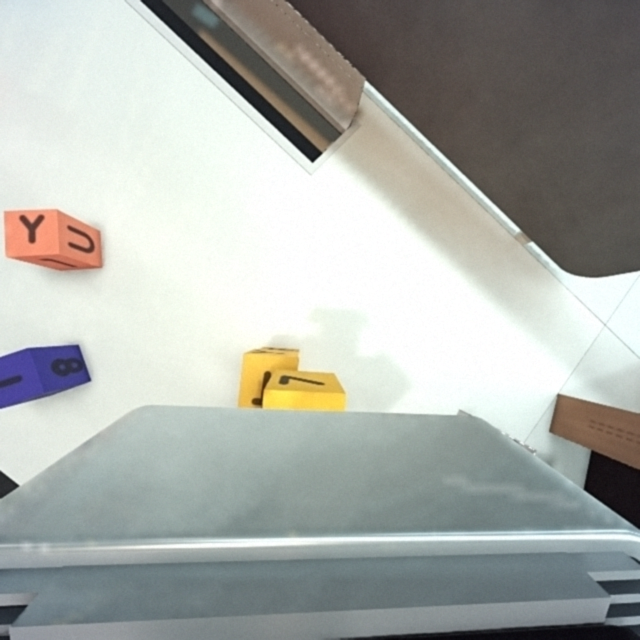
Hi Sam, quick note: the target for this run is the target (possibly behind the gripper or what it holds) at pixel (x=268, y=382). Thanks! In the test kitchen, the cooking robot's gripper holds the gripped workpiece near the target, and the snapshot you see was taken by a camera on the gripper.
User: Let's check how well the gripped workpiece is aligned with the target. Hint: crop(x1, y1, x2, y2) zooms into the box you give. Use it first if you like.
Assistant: crop(210, 250, 420, 460)
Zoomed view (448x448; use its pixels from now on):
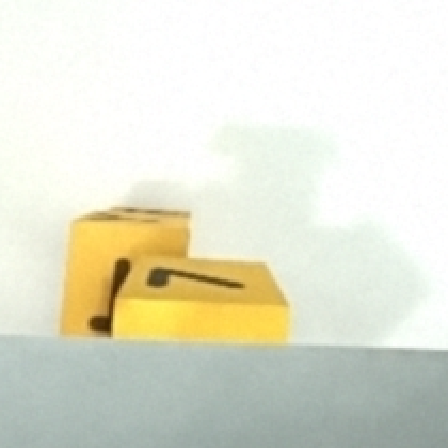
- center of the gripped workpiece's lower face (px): (198, 321)
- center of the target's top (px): (124, 283)
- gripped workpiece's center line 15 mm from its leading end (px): (198, 338)
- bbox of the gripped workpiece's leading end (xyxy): [128, 254, 265, 387]
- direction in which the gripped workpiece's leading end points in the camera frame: [-0.08, 0.00, 1.00]
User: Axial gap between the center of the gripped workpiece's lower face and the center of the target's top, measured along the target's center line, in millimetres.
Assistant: Can't tell exactly at this size: about 8 to 30 mm. A closer look would help.
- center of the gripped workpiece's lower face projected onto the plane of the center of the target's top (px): (197, 308)
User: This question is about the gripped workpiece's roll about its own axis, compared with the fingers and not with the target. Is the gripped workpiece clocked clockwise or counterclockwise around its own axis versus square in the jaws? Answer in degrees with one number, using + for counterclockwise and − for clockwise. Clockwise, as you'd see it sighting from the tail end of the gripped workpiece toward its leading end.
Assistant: 0
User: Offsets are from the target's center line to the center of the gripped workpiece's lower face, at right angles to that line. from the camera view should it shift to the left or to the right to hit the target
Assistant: to the left
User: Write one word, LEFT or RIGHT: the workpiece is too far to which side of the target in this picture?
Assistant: RIGHT
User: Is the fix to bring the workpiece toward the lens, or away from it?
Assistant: Toward the lens, 4 mm.
